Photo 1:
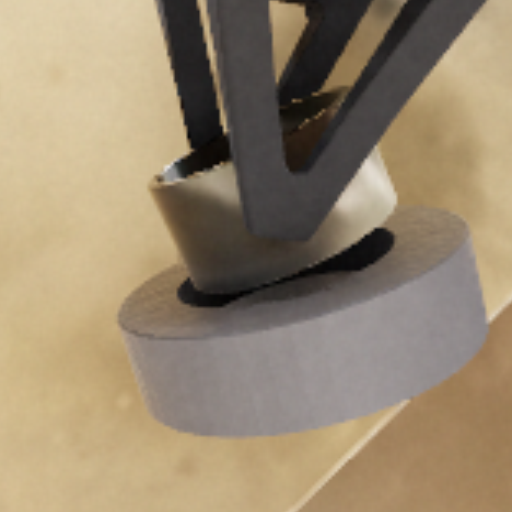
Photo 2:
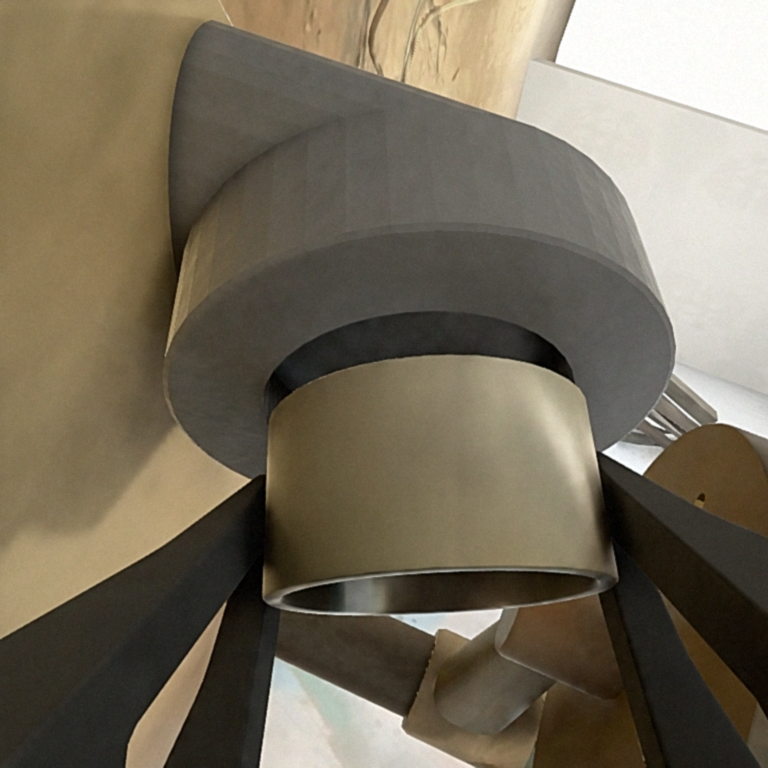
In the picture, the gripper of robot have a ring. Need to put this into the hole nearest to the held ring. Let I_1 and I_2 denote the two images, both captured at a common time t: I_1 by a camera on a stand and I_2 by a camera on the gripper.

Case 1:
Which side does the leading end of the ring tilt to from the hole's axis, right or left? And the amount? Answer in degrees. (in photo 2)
1° right
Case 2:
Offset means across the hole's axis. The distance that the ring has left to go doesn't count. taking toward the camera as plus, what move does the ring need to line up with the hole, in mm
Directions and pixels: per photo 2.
-3.6 mm
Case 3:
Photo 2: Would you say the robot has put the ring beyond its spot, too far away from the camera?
No
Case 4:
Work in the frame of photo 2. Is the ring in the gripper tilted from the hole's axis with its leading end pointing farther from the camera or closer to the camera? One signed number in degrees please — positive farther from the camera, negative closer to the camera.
-9
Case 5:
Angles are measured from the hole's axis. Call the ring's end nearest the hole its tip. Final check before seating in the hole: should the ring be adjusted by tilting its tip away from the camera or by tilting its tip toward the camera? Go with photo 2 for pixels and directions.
It should be adjusted by tilting its tip 9° away from the camera.
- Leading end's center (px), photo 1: (291, 241)
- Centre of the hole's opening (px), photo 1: (282, 263)
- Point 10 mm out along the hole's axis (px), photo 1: (272, 227)
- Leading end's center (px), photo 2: (426, 425)
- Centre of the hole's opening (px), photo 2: (417, 410)
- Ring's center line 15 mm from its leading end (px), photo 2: (432, 507)
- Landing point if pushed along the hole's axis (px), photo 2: (423, 399)
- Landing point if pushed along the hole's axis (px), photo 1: (296, 260)
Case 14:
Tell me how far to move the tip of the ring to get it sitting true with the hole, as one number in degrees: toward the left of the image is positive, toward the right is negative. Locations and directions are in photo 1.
9°
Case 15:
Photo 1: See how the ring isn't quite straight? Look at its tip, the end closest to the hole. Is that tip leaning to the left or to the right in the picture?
Right
